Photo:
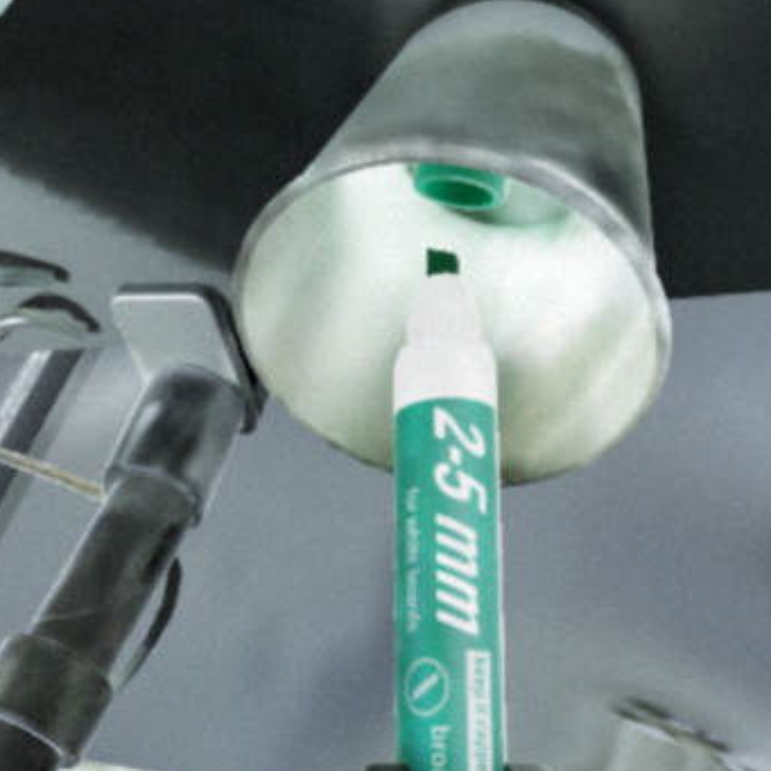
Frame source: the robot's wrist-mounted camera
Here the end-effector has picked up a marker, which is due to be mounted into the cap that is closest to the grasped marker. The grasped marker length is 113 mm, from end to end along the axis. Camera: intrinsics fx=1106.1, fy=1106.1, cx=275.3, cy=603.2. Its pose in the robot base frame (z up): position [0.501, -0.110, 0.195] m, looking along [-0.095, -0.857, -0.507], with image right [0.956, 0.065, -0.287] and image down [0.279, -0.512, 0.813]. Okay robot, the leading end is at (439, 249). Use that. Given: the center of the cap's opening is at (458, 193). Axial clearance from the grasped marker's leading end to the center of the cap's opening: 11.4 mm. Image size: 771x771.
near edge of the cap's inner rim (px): (461, 181)
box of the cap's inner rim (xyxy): [423, 179, 493, 206]
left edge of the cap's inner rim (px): (423, 186)
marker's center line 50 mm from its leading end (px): (442, 530)
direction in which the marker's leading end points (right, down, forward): [0.02, -0.98, 0.22]
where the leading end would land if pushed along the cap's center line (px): (453, 182)
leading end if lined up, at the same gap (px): (444, 257)
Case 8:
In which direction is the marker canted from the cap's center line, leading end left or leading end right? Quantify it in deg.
left, 12°
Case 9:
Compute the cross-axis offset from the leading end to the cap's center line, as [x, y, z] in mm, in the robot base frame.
[1.2, -3.8, -2.7]
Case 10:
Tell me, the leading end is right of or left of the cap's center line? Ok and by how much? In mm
left, 1 mm
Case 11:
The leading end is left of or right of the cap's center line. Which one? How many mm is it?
left, 1 mm
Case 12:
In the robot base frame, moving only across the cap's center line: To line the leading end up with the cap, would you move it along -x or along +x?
+x
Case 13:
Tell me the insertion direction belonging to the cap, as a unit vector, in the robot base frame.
[-0.07, 0.56, -0.82]
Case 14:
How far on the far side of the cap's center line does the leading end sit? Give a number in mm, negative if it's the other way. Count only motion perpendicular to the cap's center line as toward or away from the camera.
-5
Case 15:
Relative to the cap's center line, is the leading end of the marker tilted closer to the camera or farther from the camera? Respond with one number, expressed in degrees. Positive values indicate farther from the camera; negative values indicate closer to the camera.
15
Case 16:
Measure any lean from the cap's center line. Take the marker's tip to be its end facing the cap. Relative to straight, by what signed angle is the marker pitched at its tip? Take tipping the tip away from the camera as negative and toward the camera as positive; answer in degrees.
-15°
